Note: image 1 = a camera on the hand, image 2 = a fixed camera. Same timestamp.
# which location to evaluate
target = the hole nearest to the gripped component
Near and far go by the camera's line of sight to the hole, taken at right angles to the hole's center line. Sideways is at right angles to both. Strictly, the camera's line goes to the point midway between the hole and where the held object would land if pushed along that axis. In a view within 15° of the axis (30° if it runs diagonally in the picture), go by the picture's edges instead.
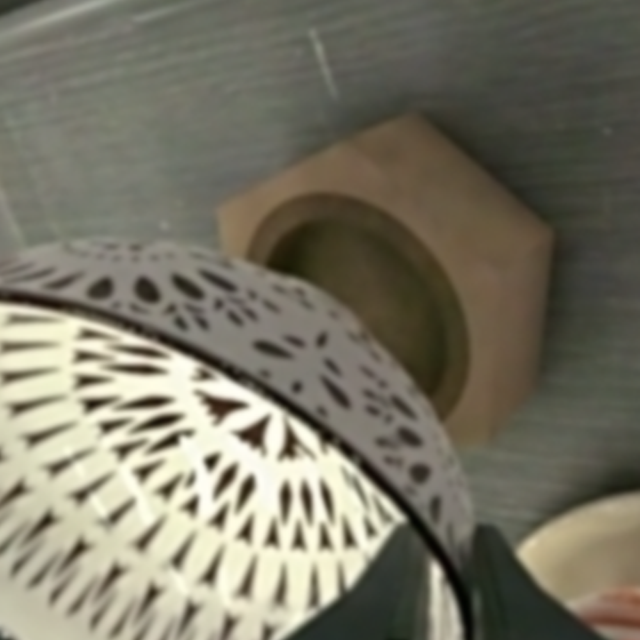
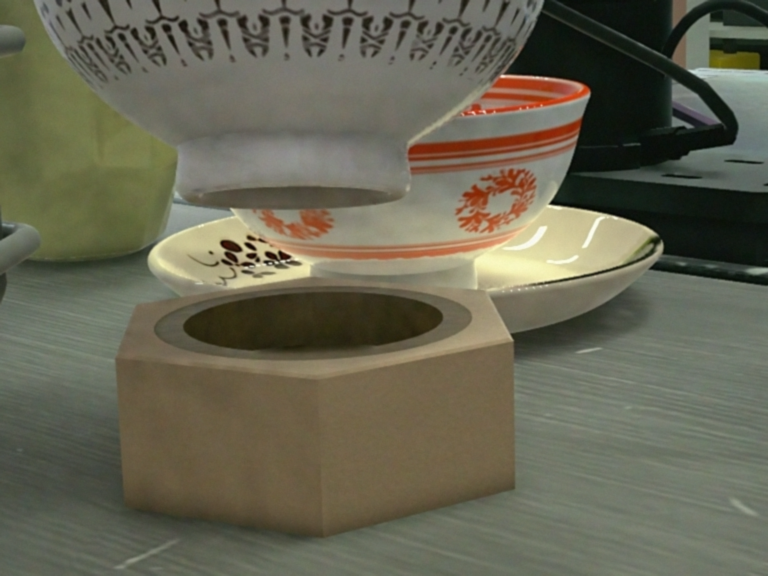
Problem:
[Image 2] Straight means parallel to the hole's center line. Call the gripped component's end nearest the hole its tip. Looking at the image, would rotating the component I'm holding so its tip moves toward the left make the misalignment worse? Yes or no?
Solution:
Yes

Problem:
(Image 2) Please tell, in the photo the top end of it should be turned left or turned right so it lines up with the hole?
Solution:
left

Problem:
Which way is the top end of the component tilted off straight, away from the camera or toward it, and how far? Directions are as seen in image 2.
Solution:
Away from the camera, 15 degrees

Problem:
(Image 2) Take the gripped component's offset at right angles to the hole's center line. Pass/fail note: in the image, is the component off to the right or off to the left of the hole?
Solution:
Off to the left
